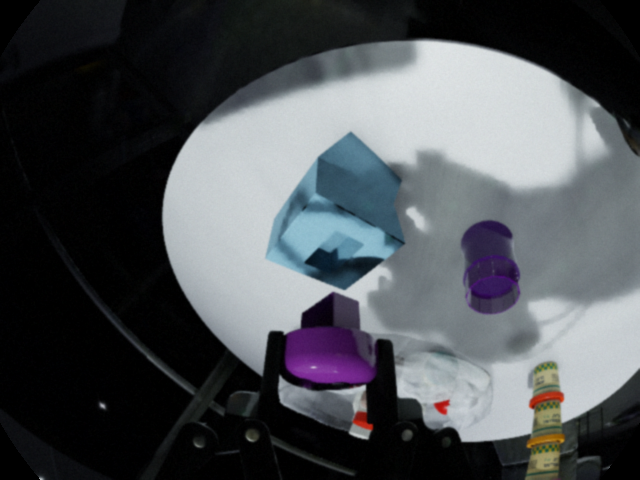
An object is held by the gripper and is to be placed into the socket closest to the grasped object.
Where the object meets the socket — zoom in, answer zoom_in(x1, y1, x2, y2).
zoom_in(170, 210, 420, 460)
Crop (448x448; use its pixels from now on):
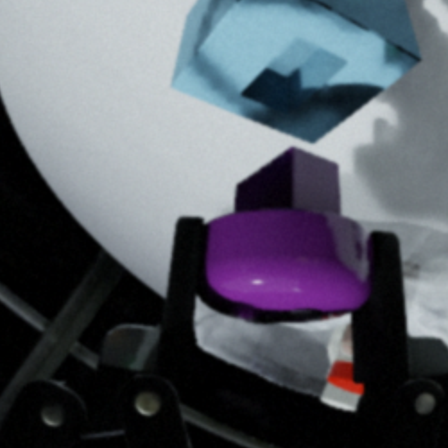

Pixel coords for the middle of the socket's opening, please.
(292, 79)

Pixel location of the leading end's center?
(284, 174)

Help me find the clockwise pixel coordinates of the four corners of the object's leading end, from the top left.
(234, 184), (292, 143), (339, 162), (279, 198)

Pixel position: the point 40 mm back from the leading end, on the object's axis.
(282, 315)

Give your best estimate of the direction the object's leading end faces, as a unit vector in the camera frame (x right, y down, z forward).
[0.03, -0.72, 0.69]

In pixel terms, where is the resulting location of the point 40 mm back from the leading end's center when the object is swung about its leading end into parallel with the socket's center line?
(283, 315)

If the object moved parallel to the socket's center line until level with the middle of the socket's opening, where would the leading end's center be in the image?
(285, 100)

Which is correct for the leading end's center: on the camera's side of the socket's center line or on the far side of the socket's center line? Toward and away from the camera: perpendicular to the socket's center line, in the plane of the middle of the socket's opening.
far side

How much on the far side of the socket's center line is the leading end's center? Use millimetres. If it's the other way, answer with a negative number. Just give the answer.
10.3

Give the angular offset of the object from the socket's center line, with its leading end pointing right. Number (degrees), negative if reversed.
0

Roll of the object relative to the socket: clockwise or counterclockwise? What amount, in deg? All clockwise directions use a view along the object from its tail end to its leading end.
clockwise, 2 degrees

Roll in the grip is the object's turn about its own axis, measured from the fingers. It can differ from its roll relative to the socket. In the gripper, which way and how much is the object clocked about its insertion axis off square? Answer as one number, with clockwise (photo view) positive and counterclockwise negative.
24°

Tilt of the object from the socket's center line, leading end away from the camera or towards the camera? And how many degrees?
0 degrees

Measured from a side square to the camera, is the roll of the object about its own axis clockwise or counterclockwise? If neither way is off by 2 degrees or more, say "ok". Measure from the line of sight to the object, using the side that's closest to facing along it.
clockwise
